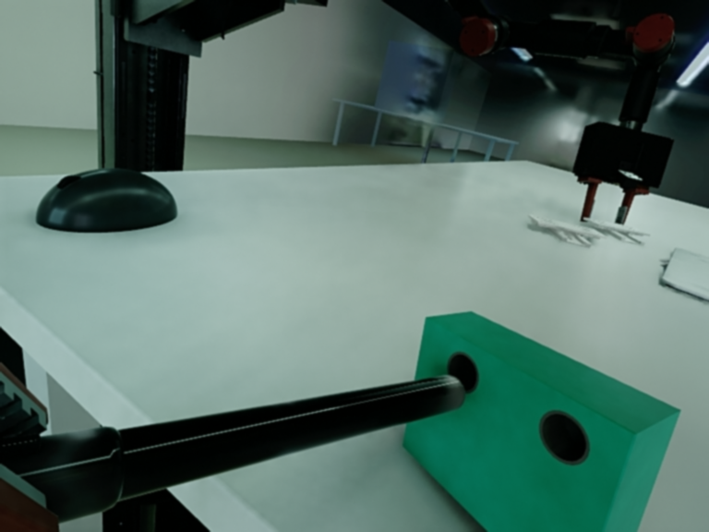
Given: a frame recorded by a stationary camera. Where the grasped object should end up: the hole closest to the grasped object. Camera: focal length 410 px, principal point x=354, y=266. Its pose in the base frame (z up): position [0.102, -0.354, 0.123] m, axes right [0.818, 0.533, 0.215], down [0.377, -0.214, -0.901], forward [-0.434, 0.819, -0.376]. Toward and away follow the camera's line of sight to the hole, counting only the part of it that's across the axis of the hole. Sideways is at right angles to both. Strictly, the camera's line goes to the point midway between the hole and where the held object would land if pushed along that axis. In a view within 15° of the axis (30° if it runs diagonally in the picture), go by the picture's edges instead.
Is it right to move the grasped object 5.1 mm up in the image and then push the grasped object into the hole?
No. Tilt the grasped object's tail end 10.5 deg farther from the camera, pivoting on its leading end. Then make that move, and guide it straight in.
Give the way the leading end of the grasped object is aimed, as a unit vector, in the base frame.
[0.35, 0.92, -0.16]
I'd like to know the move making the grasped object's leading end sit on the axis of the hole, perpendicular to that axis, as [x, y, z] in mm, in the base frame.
[-3.3, 1.6, 3.5]
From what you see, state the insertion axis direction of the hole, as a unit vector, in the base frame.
[0.44, 0.90, 0.00]
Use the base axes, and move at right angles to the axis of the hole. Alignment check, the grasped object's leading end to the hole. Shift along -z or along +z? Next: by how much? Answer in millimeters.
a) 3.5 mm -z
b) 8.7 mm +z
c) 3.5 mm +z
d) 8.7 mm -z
c
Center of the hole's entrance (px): x=462, y=372
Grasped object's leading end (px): x=453, y=391
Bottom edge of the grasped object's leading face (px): x=458, y=409
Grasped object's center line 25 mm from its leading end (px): x=401, y=403
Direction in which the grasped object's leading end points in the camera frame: [0.74, 0.08, 0.66]
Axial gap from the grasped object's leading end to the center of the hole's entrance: 6.4 mm
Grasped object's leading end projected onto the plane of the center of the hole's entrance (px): x=466, y=388
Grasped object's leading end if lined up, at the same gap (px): x=448, y=375
